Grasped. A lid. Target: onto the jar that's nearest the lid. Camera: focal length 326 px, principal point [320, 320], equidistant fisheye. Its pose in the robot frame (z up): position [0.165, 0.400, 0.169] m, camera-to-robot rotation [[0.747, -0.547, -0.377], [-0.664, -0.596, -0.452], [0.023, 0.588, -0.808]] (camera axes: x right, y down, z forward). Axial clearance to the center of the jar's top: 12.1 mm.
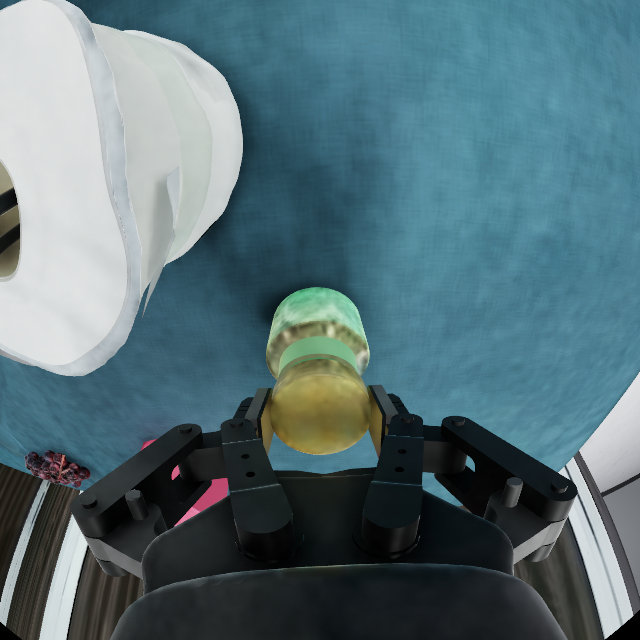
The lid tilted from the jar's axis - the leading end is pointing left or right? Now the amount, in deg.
0 deg
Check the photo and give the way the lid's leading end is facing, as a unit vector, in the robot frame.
[-0.17, -0.20, -0.97]
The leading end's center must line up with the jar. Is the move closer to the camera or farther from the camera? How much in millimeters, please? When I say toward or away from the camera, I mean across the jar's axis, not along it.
Farther, 0.6 mm
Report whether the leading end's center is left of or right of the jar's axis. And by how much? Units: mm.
Right, 0.6 mm
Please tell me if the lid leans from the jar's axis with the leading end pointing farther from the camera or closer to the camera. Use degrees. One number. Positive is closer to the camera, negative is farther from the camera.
-15
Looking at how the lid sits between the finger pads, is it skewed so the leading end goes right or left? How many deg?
0 deg
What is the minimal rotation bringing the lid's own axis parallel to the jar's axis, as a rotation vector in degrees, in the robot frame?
[11, -10, 0]
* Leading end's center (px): [320, 400]
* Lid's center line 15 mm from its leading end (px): [320, 419]
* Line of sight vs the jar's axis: 47 deg
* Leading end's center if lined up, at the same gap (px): [318, 401]
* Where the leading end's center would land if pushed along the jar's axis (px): [319, 382]
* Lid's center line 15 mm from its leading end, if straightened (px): [320, 425]
